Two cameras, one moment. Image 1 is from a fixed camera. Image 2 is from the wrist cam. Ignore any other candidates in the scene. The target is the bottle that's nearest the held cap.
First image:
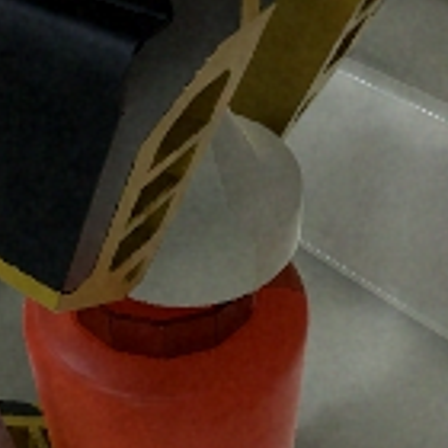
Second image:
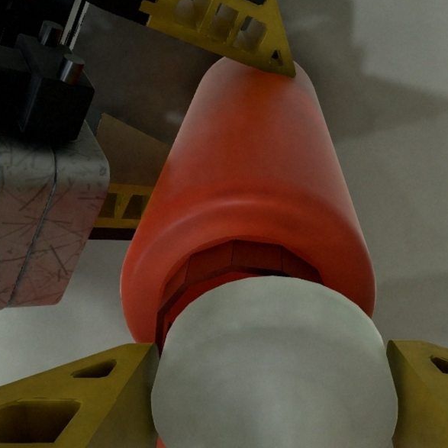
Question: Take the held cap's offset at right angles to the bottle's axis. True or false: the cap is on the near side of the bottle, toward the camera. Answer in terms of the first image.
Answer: False
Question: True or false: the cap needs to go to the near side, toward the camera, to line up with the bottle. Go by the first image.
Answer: True
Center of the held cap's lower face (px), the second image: (273, 363)
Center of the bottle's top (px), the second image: (245, 344)
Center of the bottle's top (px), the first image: (162, 252)
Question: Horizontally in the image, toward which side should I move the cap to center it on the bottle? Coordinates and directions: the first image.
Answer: The left.
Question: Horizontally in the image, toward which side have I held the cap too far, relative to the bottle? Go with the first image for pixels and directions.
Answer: The right.
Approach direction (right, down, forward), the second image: [0.02, -0.38, 0.92]
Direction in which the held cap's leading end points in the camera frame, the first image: [0.02, 0.87, 0.48]
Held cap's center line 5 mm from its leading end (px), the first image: (185, 205)
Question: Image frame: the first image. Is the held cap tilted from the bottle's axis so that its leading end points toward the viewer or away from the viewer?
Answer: Away
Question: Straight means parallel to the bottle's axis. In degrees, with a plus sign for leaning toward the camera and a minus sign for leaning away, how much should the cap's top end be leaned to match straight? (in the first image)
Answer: -2°
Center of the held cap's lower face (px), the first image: (186, 226)
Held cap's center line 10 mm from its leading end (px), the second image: (273, 409)
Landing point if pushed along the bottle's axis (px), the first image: (186, 240)
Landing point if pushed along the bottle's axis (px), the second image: (273, 350)
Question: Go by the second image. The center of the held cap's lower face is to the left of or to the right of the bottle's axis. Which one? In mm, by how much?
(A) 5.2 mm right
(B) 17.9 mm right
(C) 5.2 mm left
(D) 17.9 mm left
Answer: A
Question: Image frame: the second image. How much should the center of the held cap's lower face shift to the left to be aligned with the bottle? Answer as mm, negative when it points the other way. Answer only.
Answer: 5.2
